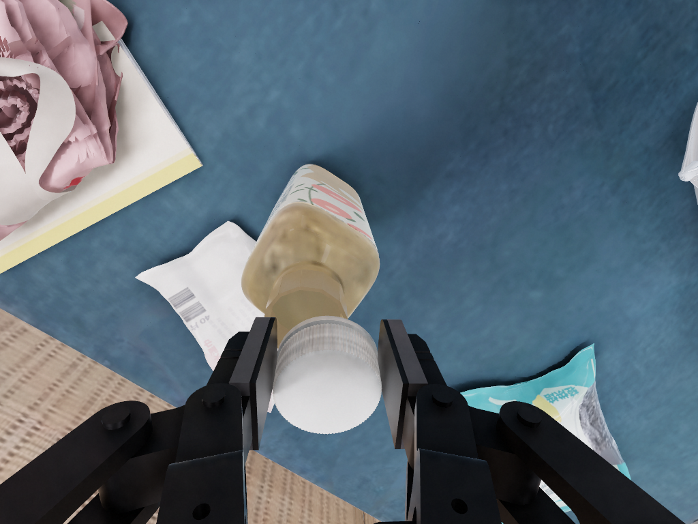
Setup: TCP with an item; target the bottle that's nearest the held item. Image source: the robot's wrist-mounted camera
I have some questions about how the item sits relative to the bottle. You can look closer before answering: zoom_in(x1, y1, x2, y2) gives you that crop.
zoom_in(220, 220, 430, 430)
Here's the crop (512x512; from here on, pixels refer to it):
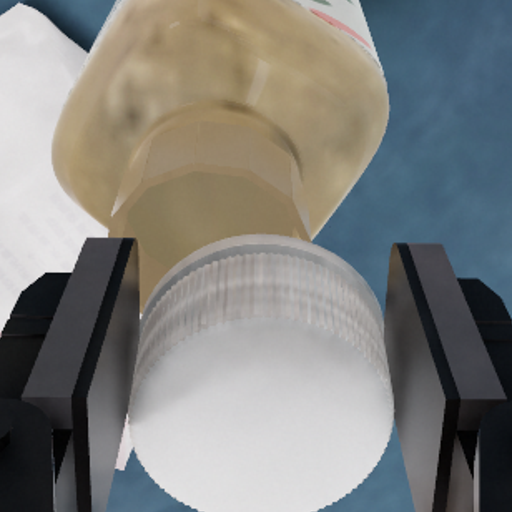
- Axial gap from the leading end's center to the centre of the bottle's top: 7.5 mm
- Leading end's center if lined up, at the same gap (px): [205, 282]
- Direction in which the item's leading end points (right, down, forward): [-0.06, -0.37, 0.93]
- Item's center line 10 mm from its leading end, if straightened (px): [262, 384]
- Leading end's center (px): [261, 339]
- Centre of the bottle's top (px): [208, 254]
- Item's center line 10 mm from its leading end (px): [262, 383]
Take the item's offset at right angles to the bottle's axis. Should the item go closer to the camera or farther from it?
Closer
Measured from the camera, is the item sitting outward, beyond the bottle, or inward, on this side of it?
Outward
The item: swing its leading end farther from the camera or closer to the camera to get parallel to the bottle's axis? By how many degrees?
1.2 degrees closer
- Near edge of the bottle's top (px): [211, 162]
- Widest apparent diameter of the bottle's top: 205 px
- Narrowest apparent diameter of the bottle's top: 173 px
